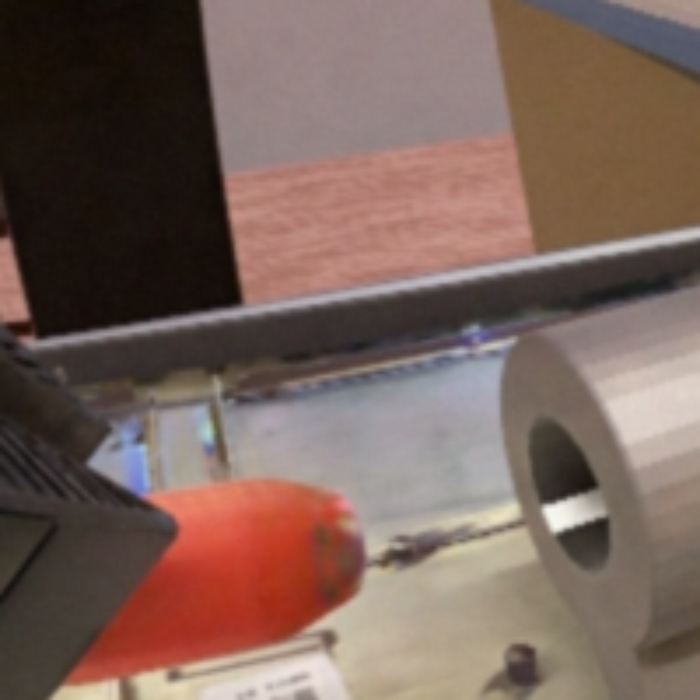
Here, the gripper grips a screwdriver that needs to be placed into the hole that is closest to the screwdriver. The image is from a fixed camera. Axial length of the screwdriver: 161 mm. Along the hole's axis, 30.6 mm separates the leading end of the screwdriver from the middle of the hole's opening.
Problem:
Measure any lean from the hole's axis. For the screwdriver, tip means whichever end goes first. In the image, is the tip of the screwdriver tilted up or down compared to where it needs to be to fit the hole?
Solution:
down
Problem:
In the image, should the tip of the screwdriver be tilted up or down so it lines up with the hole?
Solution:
up
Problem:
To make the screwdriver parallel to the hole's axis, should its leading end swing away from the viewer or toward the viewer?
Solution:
toward
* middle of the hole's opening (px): (567, 496)
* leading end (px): (349, 535)
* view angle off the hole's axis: 70°
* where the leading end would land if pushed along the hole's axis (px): (560, 471)
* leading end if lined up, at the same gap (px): (356, 562)
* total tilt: 15°
